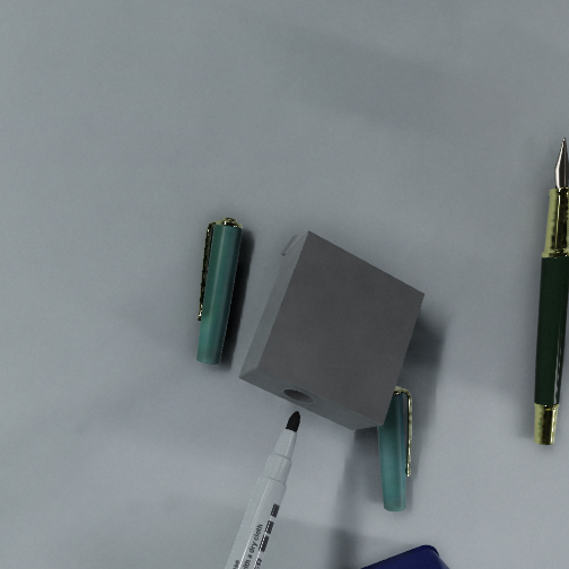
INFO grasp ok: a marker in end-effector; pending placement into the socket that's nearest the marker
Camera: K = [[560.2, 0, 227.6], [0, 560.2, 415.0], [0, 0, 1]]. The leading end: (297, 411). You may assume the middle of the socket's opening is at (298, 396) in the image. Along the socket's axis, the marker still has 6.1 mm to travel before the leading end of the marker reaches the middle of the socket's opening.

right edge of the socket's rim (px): (313, 401)
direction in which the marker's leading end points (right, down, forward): [0.35, -0.91, 0.23]
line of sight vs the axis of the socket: 74 degrees
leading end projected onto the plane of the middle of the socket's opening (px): (302, 397)
